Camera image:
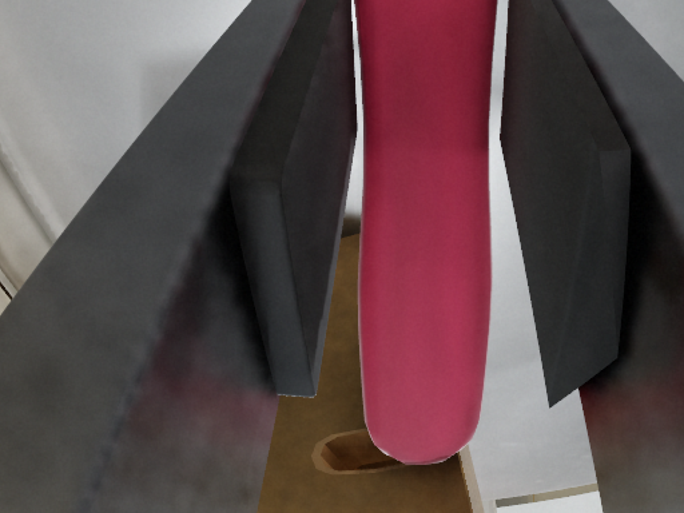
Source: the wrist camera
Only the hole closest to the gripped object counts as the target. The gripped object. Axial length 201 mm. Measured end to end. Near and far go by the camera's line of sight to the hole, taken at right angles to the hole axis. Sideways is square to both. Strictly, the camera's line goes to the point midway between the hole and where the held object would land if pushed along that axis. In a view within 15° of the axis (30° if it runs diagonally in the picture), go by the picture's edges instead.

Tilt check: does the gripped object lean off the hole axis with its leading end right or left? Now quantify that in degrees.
Left, 17°
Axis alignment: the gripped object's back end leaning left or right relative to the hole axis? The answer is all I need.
Right
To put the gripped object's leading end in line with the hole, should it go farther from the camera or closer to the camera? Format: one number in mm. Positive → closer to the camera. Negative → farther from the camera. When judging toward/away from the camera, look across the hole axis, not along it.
-9
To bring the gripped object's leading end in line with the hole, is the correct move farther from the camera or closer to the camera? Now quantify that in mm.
Farther, 9 mm
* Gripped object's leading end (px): (422, 455)
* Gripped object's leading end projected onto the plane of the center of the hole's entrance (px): (426, 461)
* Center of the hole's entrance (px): (373, 449)
